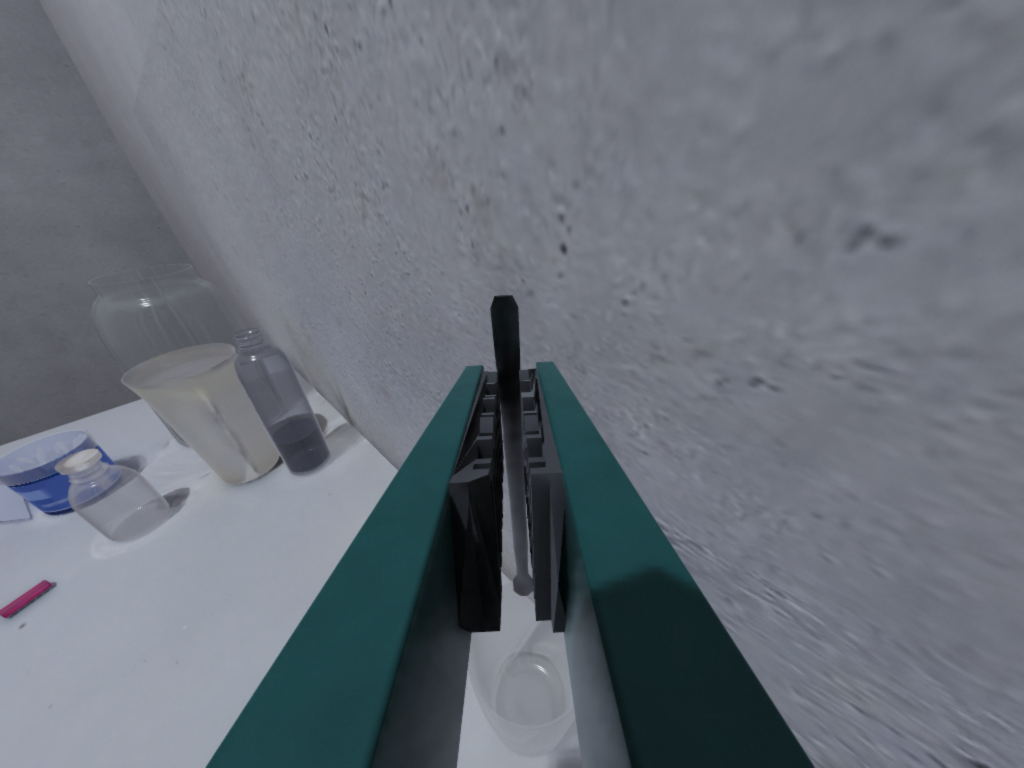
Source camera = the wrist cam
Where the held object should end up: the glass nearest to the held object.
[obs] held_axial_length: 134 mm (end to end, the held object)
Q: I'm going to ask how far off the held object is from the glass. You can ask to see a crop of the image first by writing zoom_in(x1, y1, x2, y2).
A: zoom_in(410, 468, 710, 768)
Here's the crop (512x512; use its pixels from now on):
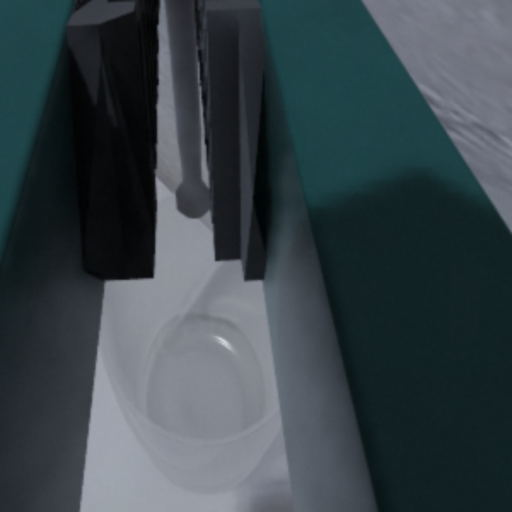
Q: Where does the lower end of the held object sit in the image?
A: (194, 216)
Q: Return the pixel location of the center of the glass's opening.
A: (201, 297)
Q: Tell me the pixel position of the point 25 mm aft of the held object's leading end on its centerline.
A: (191, 166)
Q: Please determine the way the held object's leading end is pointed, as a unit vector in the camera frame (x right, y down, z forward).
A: [0.05, 0.82, 0.57]
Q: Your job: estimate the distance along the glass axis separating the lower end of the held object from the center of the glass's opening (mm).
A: 64 mm
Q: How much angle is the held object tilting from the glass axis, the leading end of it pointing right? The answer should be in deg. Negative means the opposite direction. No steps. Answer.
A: 0.2
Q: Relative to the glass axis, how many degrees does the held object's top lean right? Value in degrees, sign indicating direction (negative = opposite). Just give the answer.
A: -0.2
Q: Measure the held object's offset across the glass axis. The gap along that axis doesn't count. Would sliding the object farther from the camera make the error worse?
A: No
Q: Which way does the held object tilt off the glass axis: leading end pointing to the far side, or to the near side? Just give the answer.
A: far side
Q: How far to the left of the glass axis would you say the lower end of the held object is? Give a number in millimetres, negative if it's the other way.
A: 1
